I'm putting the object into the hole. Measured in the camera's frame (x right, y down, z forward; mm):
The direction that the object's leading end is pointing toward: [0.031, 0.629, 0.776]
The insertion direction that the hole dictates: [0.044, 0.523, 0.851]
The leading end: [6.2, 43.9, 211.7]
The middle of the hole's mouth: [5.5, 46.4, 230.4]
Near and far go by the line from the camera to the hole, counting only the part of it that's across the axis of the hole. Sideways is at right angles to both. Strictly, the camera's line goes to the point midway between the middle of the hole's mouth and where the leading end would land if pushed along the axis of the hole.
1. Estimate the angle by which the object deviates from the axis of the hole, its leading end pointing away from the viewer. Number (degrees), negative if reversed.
-7
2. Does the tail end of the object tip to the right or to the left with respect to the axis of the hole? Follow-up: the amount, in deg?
1° right
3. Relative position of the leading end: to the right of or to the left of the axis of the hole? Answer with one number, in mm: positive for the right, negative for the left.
1.1
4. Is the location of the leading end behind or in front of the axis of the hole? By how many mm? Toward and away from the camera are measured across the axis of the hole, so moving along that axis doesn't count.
7.8 mm in front
